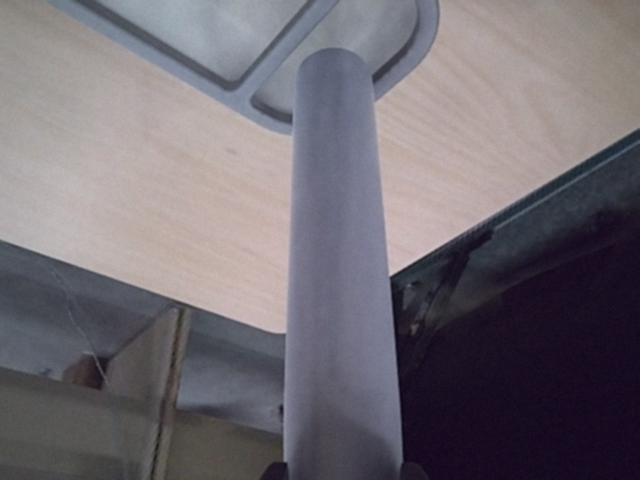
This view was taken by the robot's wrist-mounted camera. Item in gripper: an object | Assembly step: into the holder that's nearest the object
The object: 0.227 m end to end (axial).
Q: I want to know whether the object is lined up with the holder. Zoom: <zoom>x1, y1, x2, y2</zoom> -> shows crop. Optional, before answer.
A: <zoom>140, 0, 500, 360</zoom>
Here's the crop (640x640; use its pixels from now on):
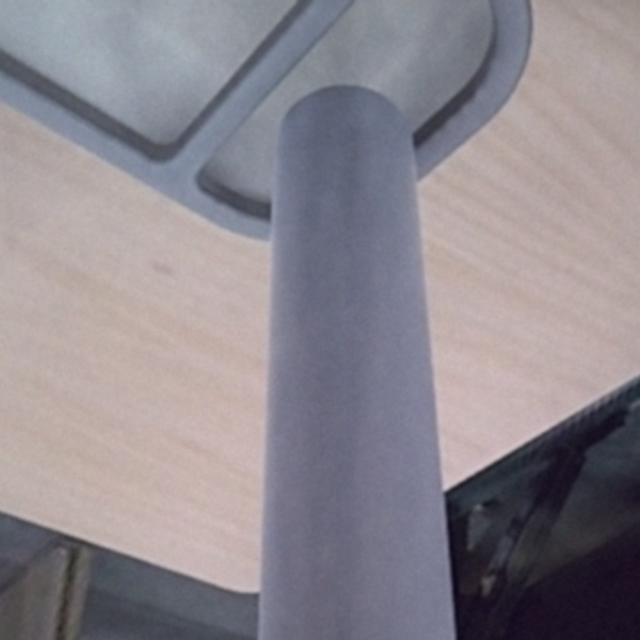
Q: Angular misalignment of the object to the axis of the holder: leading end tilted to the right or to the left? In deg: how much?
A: 1.2° left
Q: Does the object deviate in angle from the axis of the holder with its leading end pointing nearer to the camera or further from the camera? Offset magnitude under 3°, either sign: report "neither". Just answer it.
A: neither
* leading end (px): (343, 138)
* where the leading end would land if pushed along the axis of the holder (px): (343, 124)
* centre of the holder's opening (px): (352, 115)
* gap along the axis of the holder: 4 mm
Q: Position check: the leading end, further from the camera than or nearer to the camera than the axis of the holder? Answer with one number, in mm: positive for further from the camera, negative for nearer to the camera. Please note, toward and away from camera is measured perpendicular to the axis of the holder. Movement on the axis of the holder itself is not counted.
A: 2
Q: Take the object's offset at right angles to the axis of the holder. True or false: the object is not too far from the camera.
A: False
